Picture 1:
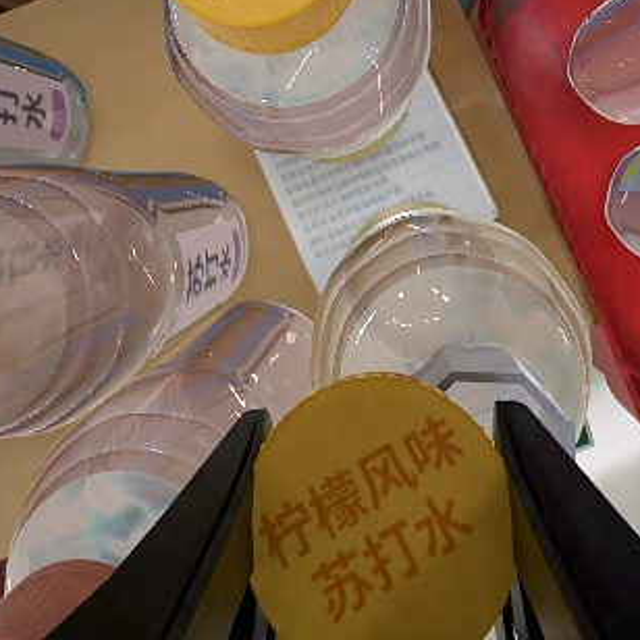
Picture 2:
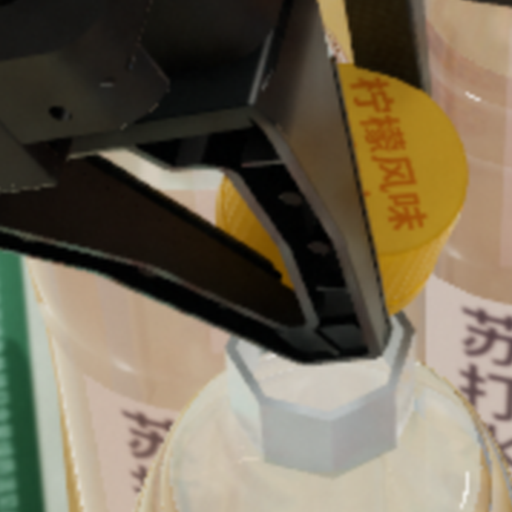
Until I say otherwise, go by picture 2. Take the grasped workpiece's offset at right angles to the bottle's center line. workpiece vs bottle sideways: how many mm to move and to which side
1.7 mm, left

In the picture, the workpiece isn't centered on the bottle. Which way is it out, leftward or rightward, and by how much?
Rightward, 1.7 mm

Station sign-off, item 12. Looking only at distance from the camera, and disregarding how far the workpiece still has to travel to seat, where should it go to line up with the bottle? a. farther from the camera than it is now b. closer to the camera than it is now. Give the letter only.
b

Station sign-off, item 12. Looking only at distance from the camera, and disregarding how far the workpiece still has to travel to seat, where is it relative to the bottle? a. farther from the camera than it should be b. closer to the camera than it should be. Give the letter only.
a

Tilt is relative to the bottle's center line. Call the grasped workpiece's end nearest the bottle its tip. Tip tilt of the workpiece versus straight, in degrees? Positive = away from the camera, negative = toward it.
+5°

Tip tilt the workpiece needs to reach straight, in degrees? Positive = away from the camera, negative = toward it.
-5°

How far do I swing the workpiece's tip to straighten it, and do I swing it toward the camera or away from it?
5°, toward the camera

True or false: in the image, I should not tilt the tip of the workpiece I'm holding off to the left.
True

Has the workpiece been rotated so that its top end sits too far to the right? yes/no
yes

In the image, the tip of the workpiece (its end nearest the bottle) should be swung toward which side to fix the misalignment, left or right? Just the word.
right
